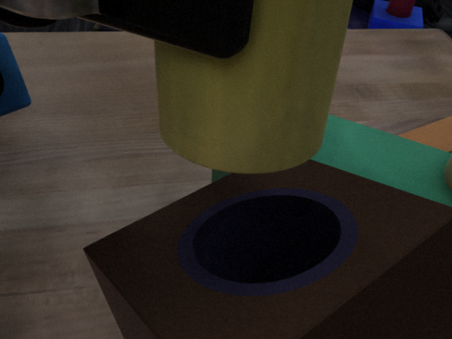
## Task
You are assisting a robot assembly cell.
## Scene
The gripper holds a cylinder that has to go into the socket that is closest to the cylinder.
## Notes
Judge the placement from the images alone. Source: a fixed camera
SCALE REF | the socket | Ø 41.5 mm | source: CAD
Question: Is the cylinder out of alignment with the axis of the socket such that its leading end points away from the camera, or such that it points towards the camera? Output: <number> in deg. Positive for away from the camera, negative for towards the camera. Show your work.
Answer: If it were straight, the cylinder would be seen about 69° from end-on
It's seen about 62° from end-on
Its rear end leans 69 - 62 = 7° towards the camera, so its leading end points away from the camera
So: 7
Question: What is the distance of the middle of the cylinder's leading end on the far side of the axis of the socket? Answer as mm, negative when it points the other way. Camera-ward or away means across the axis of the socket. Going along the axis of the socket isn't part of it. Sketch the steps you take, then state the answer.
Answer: Leading end at (240, 129), socket at (264, 232)
Gap along the axis ≈ 32.7 mm
Pushed straight in, it lands at (262, 241)
Its miss has a component of 7.6 px towards the camera
Scale that way ≈ 2.09 px/mm
Offset = 7.6 / 2.09 = 3.6 mm
So: -3.6
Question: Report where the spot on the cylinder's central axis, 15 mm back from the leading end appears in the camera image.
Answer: (244, 66)
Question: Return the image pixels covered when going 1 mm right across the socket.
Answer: 3.6
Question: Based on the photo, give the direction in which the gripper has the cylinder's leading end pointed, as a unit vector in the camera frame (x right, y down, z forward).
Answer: [-0.06, 0.79, 0.61]
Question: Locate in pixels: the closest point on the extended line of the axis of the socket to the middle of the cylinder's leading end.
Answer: (243, 123)
